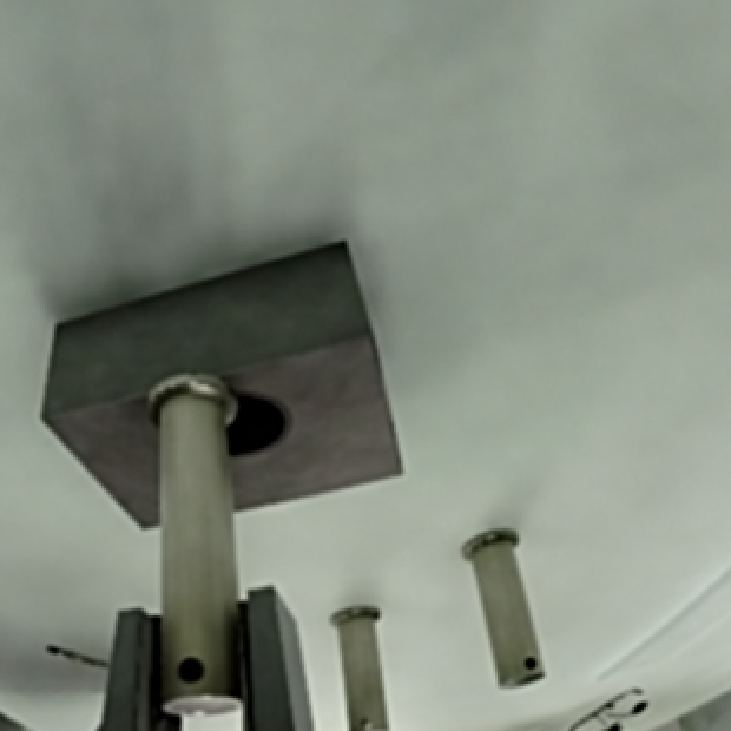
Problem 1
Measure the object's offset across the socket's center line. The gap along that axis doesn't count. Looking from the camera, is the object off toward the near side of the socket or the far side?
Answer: Near side
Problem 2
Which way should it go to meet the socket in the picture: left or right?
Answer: Right
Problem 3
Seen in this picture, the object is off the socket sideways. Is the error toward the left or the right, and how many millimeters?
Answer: Toward the left, 9.1 mm
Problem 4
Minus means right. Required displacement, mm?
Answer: -9.1 mm
